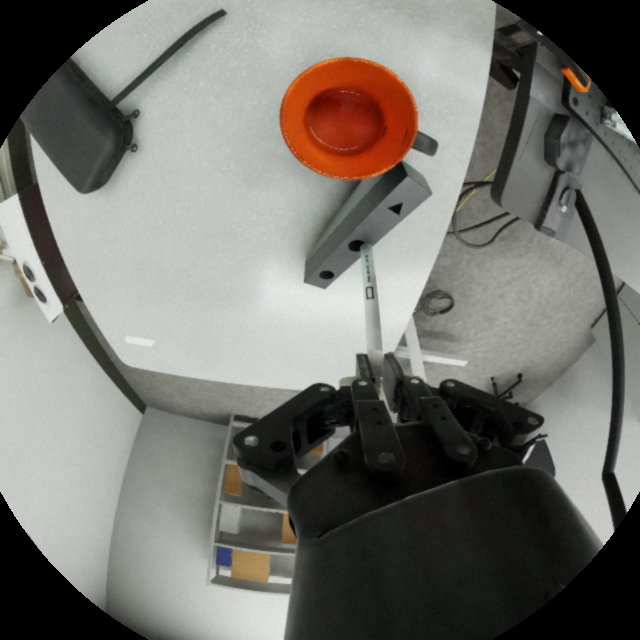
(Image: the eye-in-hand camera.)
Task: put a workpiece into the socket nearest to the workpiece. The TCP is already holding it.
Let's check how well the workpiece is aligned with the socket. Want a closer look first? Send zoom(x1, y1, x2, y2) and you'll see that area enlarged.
zoom(310, 210, 410, 310)
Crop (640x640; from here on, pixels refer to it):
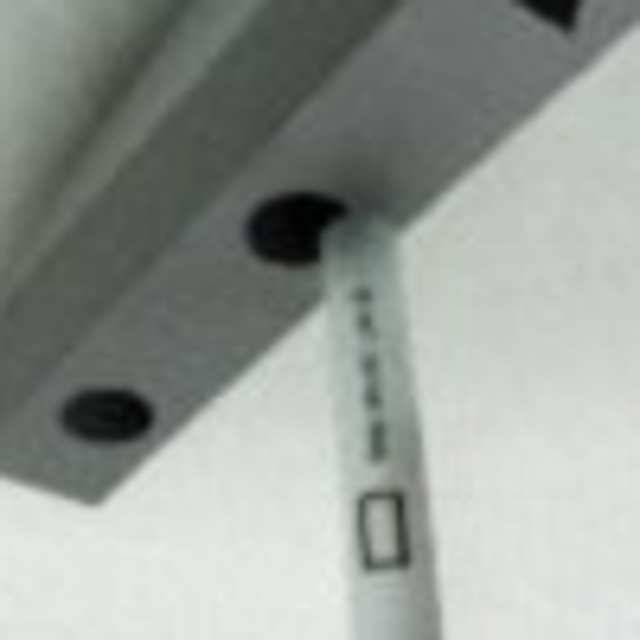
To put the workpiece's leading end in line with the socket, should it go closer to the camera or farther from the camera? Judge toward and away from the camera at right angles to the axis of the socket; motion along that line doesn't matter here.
Farther
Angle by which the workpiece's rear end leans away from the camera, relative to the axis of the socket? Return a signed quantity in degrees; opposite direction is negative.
-4
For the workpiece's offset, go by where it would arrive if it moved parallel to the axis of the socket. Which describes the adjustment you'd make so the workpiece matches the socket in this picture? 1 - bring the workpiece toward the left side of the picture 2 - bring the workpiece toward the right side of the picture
1
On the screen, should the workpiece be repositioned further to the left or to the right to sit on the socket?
It should be repositioned further to the left.
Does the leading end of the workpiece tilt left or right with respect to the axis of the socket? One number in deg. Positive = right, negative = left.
0
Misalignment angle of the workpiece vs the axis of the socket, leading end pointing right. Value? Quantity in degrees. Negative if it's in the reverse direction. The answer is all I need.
0
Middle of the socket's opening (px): (299, 230)
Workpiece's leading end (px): (358, 237)
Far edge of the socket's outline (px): (303, 266)
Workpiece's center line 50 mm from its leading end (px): (388, 531)
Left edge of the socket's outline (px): (243, 235)
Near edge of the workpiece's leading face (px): (355, 209)
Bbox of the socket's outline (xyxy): [243, 192, 354, 266]
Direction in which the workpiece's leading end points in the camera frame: [0.04, -0.87, 0.49]
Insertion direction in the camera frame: [0.02, -0.90, 0.43]
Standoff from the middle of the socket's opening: 5 mm
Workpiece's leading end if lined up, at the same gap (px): (301, 256)
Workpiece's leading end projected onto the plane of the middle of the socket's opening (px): (354, 211)
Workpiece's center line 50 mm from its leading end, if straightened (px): (392, 547)
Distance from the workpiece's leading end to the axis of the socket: 9 mm
